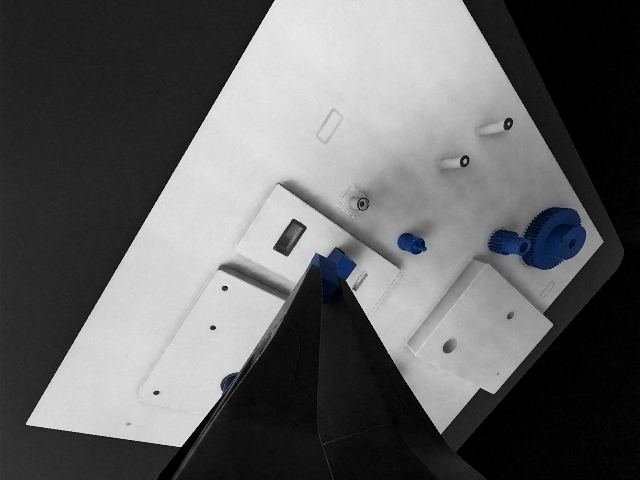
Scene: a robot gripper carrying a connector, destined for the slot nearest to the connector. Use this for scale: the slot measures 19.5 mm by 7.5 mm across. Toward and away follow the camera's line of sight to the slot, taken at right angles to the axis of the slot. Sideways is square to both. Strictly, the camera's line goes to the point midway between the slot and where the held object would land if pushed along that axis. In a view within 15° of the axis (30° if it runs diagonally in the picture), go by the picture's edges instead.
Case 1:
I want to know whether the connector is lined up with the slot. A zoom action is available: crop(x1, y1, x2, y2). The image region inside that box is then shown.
crop(220, 200, 350, 330)
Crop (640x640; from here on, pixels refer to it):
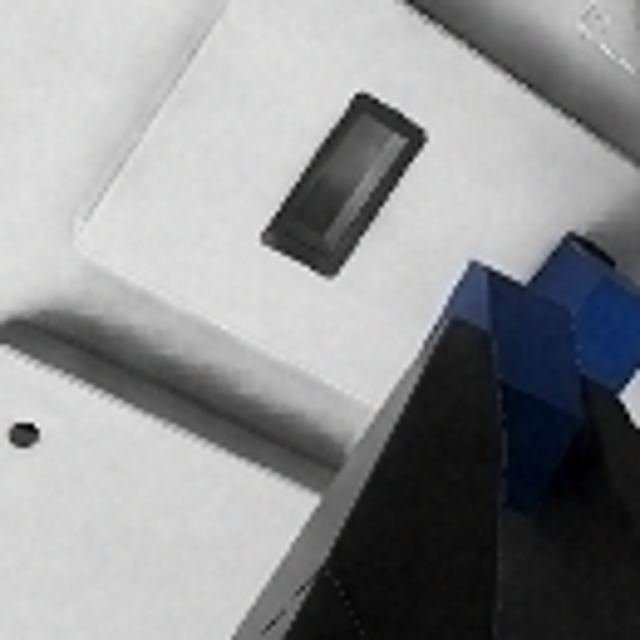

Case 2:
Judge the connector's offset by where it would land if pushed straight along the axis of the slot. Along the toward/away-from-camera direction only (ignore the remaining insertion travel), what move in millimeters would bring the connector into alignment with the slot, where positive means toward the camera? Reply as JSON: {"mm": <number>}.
{"mm": 12.8}

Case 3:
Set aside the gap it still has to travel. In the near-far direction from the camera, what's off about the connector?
It's too far from the camera.

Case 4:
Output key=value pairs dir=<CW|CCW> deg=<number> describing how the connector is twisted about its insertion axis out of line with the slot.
dir=CCW deg=5

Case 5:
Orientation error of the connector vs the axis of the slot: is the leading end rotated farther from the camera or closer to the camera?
Farther

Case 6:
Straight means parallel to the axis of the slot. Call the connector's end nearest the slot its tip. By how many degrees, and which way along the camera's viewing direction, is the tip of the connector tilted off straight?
4° away from the camera

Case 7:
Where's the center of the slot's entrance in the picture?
[345, 186]

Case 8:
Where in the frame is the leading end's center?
[458, 343]

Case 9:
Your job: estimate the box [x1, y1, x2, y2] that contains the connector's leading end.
[391, 257, 524, 427]

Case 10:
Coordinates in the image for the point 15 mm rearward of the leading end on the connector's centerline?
[485, 397]

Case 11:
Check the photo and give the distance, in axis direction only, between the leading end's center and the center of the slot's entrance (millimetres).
30.5

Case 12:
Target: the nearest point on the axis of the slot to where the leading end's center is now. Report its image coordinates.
[372, 260]

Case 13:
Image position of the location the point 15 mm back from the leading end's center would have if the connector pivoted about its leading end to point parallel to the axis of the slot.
[490, 408]
